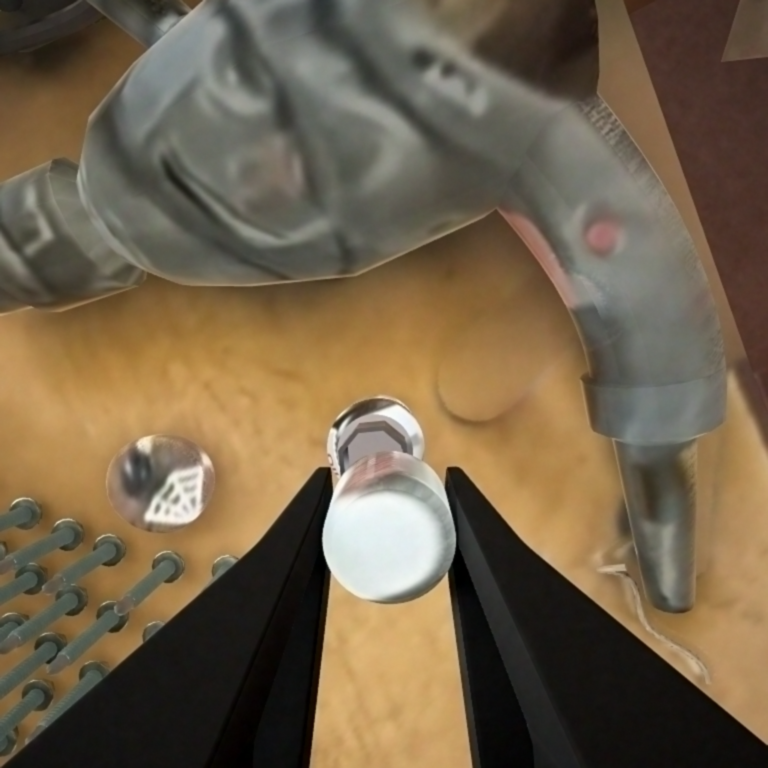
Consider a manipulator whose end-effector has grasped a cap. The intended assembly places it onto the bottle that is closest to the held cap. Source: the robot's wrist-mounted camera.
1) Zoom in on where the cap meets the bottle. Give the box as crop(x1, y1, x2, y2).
crop(270, 370, 510, 610)
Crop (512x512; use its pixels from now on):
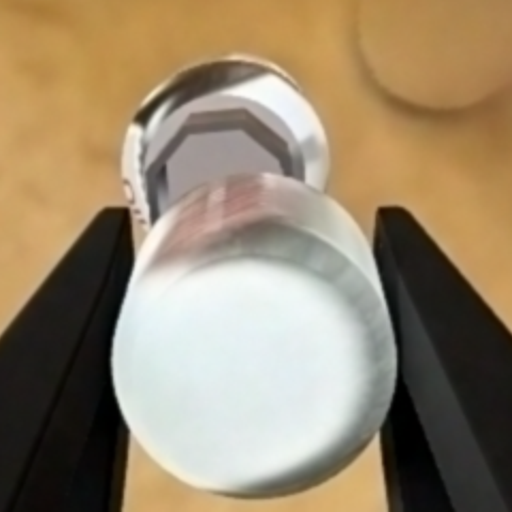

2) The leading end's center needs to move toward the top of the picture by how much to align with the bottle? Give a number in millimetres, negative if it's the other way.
+5.4

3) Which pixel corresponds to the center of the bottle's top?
[221, 195]

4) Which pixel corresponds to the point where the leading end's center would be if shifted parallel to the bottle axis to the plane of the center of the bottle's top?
[254, 234]

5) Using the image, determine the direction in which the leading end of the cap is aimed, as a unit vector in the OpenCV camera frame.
[0.02, -0.09, 1.00]

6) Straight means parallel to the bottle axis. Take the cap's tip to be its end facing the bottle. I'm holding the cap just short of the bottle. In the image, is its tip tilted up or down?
Up

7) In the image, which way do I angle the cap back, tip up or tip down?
Tip down

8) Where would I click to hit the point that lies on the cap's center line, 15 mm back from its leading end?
[254, 349]

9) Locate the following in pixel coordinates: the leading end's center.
[255, 293]

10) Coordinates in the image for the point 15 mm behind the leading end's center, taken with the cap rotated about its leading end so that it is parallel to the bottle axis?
[256, 337]

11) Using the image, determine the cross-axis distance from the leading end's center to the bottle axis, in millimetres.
7.1
